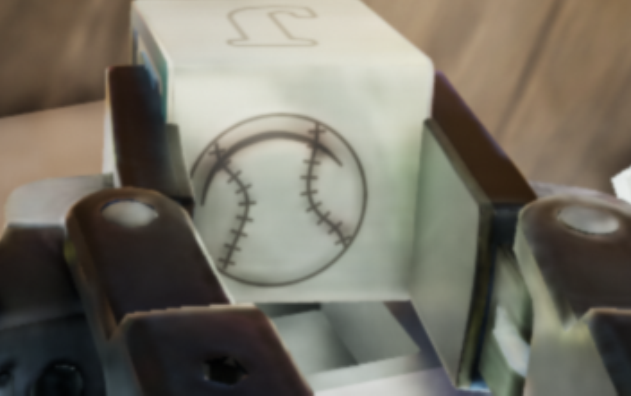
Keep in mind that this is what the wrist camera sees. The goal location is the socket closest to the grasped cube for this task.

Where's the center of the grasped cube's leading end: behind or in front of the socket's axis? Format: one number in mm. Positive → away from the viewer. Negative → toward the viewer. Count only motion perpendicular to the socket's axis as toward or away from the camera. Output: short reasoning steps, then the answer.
Leading end at (258, 251), socket at (240, 303)
Gap along the axis ≈ 5.1 mm
Pushed straight in, it lands at (260, 285)
Its miss has a component of 17.2 px away from the viewer
Scale that way ≈ 4.37 px/mm
Offset = 17.2 / 4.37 = 3.9 mm
Answer: +3.9
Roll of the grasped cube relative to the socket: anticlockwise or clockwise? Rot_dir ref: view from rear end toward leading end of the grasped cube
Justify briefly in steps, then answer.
Across its leading end, its midline runs from (140, 252) to (376, 249)
Matched to the socket, that would run from (142, 258) to (371, 243)
So it's rolled about 6° clockwise
Answer: clockwise
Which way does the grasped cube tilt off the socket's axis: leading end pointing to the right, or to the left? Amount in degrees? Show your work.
Leading end at (258, 251)
20 mm back along its center line: (266, 102)
If it were straight, that would be at (249, 108)
The difference has a component of 17.7 px to the right
At about 8.24 px/mm, that's 17.7 / 8.24 = 2.1 mm
Its rear end leans asin(2.1 / 20) = 6° that way, so its leading end points to the left
Answer: left, 6 deg
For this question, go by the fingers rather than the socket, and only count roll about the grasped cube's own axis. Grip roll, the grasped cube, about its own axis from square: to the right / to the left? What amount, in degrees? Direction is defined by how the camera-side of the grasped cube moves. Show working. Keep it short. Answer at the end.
Across its leading end, its midline runs from (140, 252) to (376, 249)
Square in the fingers, that would run from (139, 249) to (378, 252)
So it's rolled about 3° to the right
Answer: right, 3 deg
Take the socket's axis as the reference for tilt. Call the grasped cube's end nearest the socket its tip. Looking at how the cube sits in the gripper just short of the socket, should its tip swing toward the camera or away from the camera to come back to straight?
Its tip should swing 6° away from the camera.
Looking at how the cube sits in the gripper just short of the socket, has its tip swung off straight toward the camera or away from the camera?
Its tip has swung 6° toward the camera.
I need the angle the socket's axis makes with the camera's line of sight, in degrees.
57 deg
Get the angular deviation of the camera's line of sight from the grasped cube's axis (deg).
65 deg
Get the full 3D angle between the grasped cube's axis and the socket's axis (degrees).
8 deg
